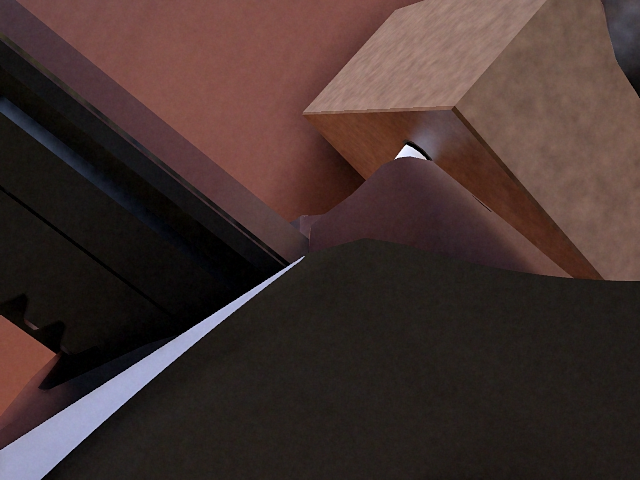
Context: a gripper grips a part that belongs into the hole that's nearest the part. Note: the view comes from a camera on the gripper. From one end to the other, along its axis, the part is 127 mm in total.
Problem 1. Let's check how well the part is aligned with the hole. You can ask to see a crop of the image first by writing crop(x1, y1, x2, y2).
crop(360, 90, 460, 190)
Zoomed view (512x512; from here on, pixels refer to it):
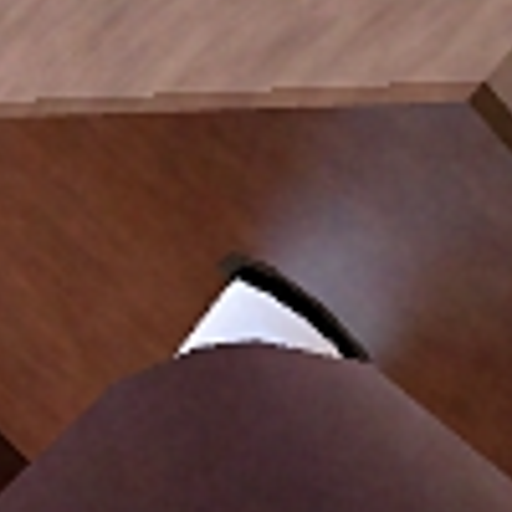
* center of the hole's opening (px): (297, 323)
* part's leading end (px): (289, 326)
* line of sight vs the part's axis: 79°
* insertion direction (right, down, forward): [0.65, -0.75, 0.11]
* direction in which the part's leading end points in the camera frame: [0.61, -0.79, 0.02]
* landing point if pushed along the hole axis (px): (307, 306)
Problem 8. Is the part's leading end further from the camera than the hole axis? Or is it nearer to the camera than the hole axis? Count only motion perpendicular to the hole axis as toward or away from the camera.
nearer
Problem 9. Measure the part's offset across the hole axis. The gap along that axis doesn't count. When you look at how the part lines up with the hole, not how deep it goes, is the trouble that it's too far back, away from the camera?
No
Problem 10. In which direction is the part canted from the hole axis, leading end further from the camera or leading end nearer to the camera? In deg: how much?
nearer, 5°
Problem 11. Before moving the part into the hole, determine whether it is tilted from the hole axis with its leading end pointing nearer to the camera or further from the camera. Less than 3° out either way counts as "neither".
nearer
